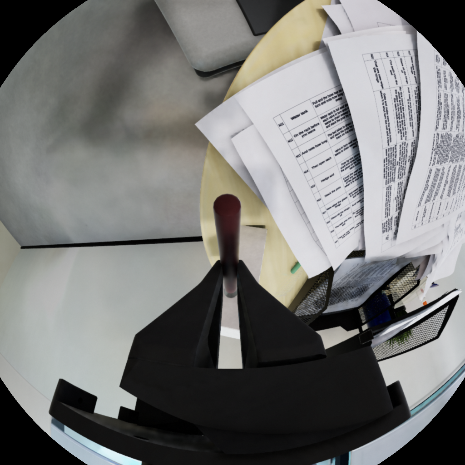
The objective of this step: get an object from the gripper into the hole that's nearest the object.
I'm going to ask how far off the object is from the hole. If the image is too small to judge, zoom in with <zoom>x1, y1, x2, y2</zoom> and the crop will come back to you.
<zoom>180, 240, 280, 340</zoom>
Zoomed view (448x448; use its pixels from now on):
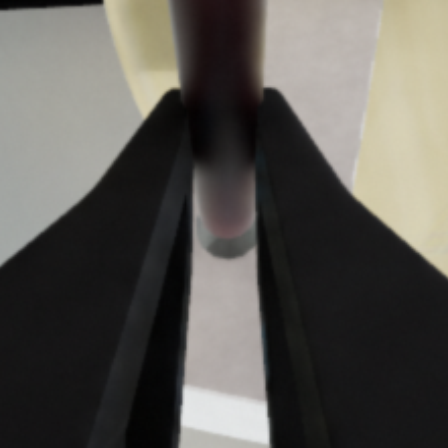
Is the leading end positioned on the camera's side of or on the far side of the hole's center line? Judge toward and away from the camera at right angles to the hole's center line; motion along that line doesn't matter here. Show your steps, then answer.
Leading end at (227, 210), hole at (228, 226)
Gap along the axis ≈ 15.5 mm
Pushed straight in, it lands at (230, 245)
Its miss has a component of 19.5 px towards the camera
Scale that way ≈ 4.51 px/mm
Offset = 19.5 / 4.51 = 4.3 mm
So: Camera's side
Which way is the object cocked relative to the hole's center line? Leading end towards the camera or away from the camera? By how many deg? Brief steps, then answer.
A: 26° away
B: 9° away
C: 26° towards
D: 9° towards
If it were straight, the object would be seen about 27° from end-on
It's seen about 18° from end-on
Its rear end leans 27 - 18 = 9° towards the camera, so its leading end points away from the camera
So: B
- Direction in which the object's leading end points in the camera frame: [0.01, 0.57, 0.82]
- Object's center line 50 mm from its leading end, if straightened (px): (212, 36)
